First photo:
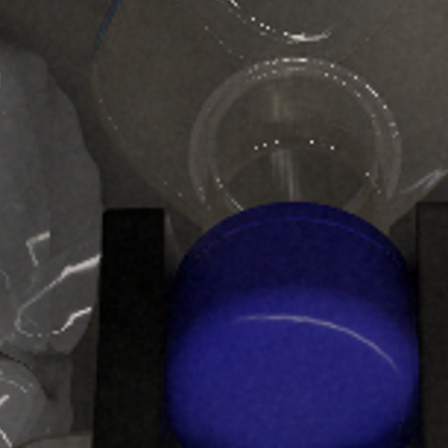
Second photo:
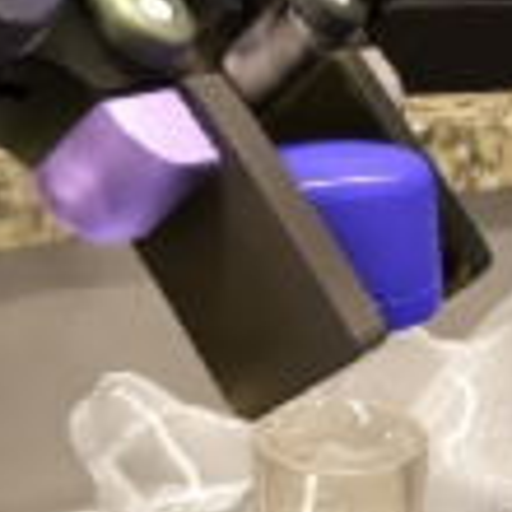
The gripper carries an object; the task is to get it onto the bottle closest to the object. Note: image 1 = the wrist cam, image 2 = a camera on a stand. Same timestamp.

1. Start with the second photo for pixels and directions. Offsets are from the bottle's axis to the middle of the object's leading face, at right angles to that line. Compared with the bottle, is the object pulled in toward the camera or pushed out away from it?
Pushed out
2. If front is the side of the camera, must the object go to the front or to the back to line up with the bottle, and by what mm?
To the front, 1 mm.
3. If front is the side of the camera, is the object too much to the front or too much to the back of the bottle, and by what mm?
Too much to the back, 1 mm.
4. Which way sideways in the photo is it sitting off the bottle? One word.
left
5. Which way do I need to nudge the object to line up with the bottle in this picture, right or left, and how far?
Right, 2 mm
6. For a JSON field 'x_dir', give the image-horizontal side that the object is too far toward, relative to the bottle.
left
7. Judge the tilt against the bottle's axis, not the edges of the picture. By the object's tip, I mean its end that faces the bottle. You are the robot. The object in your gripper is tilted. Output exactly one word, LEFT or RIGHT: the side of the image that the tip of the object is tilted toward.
RIGHT
